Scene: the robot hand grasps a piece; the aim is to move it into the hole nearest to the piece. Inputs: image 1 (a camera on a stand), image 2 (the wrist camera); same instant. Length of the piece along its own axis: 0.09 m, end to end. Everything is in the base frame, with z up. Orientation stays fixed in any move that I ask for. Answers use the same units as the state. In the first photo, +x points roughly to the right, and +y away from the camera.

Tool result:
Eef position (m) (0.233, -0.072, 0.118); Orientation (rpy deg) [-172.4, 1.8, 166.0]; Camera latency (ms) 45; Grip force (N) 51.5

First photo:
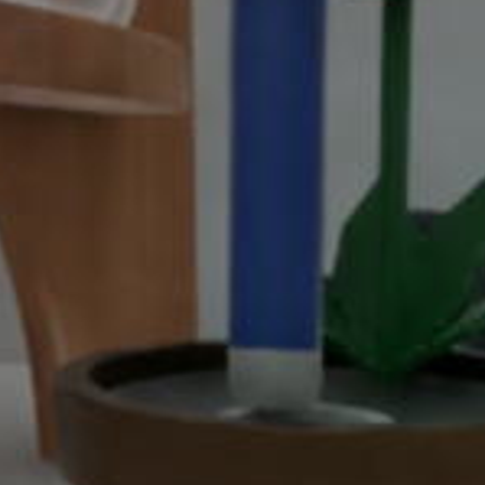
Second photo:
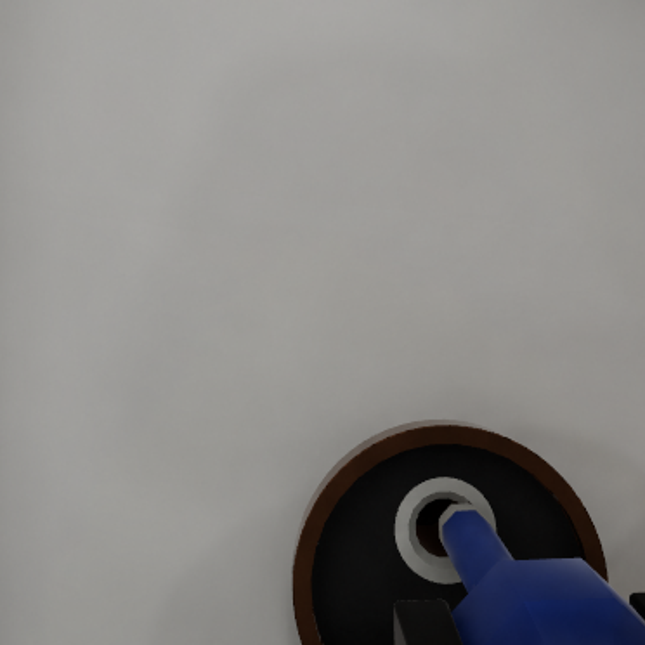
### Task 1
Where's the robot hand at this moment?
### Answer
(0.233, -0.072, 0.118)
